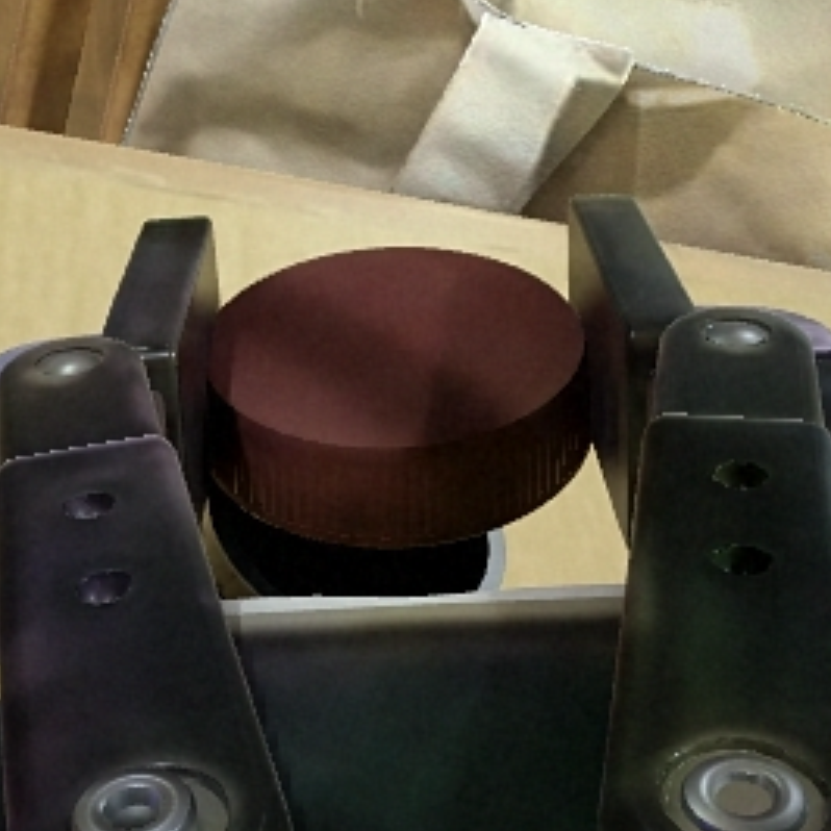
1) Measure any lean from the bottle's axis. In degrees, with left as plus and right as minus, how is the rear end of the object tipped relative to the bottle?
+22°
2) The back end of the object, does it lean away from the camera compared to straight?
Yes
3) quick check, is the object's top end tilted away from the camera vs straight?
yes
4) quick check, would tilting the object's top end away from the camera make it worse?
yes
